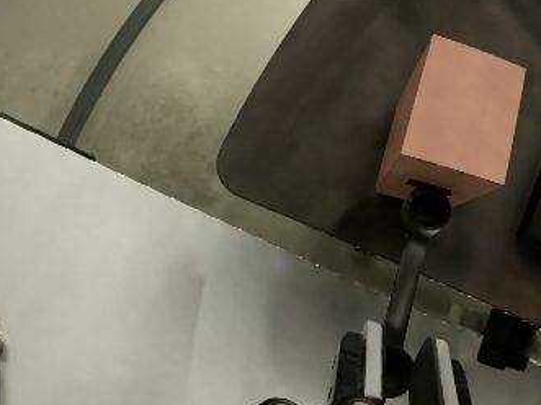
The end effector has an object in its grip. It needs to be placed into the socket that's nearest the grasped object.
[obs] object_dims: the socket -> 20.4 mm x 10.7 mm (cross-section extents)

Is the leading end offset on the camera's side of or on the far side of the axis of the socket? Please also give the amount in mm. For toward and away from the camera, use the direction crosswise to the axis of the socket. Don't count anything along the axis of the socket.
Hard to tell from this view: somewhere between 4.0 mm to the camera's side and 8.0 mm to the far side. I'd look again from closer, or from another side.
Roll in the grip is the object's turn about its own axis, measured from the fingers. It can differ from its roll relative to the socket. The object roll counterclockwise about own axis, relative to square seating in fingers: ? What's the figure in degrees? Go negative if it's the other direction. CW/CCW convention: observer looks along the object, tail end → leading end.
-1
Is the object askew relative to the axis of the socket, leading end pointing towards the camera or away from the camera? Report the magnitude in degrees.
14° away
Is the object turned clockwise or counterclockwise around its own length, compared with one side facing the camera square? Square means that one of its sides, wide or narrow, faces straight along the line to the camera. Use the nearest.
Clockwise
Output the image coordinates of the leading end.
(430, 191)
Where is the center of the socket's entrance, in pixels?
(431, 187)
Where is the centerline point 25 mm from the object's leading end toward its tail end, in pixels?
(417, 246)
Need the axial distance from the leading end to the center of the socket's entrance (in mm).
1.5
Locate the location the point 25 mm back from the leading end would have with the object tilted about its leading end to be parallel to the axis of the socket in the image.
(417, 250)
